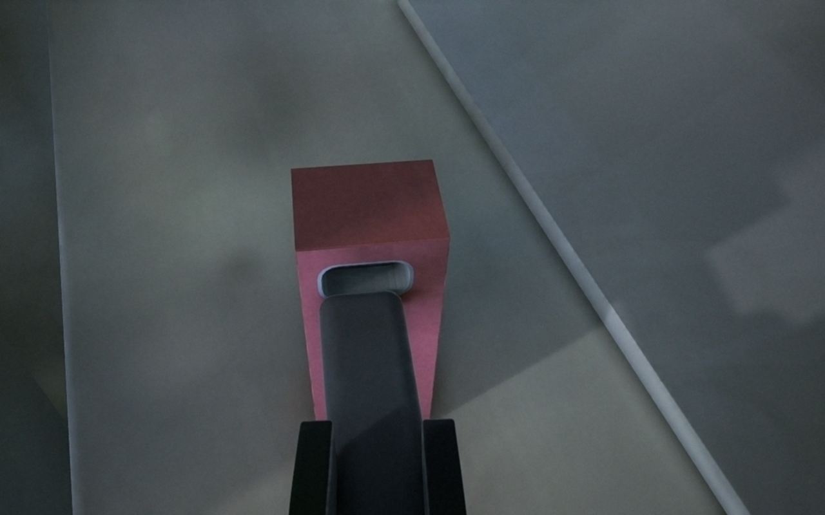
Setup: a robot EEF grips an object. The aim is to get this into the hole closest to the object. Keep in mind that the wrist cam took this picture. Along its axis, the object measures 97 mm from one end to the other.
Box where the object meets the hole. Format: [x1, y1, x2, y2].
[100, 105, 510, 515]
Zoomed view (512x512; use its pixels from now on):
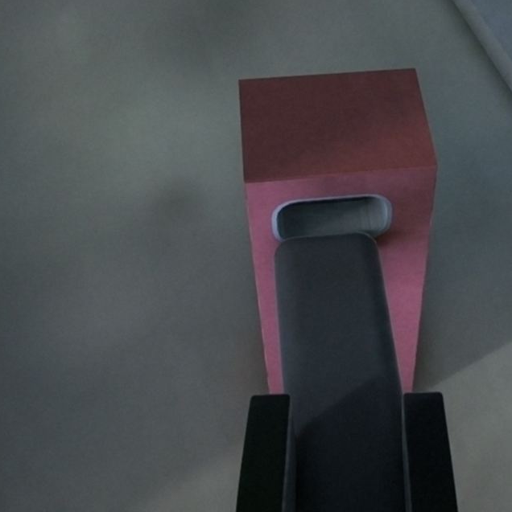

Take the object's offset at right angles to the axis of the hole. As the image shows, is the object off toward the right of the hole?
No

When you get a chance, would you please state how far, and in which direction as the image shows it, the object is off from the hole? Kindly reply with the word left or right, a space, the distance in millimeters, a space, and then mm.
left 2.4 mm

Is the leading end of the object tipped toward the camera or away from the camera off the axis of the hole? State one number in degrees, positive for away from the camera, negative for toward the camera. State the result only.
1

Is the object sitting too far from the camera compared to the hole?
Yes

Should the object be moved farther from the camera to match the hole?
No

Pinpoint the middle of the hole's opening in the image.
(332, 220)

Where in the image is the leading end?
(324, 244)

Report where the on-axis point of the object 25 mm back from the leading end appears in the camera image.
(335, 336)

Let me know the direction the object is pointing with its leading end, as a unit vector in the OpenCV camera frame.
[-0.14, -0.75, 0.65]

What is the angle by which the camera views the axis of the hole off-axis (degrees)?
51

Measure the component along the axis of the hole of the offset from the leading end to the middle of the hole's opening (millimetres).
1.3

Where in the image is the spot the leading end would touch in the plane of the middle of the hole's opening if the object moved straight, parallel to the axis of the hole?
(324, 240)

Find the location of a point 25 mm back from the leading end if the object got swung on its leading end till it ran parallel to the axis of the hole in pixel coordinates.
(335, 337)
